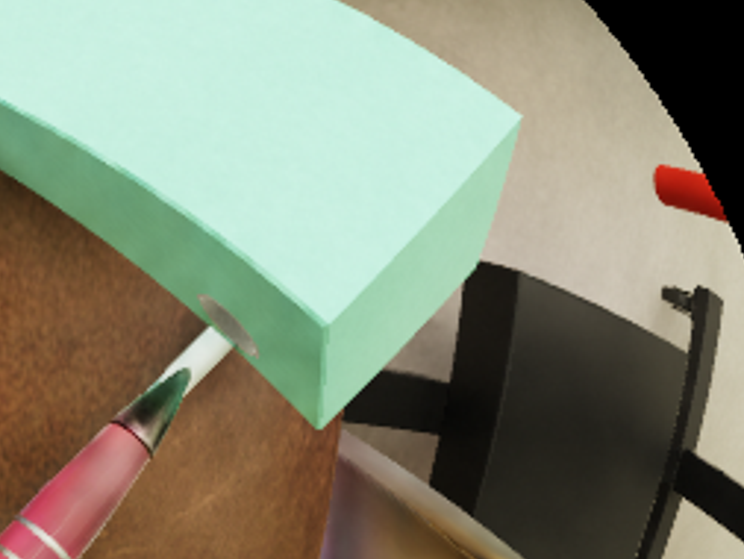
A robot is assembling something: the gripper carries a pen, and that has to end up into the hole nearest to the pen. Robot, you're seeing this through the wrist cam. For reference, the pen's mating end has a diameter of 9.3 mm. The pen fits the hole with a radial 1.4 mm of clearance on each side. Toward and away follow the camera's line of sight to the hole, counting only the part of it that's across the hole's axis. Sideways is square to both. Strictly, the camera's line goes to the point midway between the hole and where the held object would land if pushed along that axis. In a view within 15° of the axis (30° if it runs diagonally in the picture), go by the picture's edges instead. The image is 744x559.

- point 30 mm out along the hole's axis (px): (103, 447)
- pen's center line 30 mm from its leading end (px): (75, 506)
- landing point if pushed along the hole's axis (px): (235, 322)
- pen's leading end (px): (191, 366)
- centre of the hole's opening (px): (228, 325)
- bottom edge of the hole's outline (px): (254, 353)
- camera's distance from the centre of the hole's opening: 12.0 cm
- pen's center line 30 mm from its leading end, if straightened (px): (59, 494)

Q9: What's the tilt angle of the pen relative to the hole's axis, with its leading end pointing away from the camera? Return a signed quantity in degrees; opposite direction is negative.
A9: 18

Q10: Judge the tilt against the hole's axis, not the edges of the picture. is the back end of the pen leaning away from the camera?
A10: no

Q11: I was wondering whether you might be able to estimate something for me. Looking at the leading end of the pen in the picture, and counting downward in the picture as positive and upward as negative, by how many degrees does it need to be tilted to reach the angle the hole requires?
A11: +5°

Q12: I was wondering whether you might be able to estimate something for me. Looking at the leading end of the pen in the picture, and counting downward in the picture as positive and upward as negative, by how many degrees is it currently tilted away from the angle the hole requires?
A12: -5°

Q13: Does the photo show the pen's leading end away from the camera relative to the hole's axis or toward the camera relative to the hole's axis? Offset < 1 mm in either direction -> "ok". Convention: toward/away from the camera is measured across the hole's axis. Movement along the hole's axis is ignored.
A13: toward

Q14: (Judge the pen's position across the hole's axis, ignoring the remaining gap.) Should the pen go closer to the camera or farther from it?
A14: Farther
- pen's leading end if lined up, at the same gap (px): (186, 366)
